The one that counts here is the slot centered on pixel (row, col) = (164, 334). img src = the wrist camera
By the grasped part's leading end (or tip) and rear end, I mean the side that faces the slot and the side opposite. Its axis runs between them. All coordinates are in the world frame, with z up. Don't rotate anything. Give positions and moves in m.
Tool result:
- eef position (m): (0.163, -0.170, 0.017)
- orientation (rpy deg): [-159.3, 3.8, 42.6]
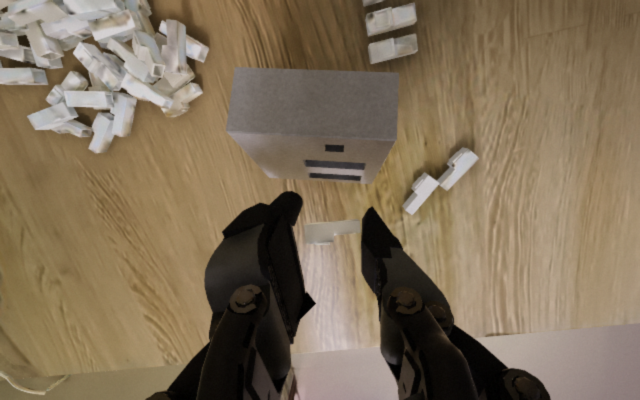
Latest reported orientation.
[-159.3, 3.8, 42.6]

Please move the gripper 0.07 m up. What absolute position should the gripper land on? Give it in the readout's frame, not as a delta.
(0.163, -0.170, 0.087)
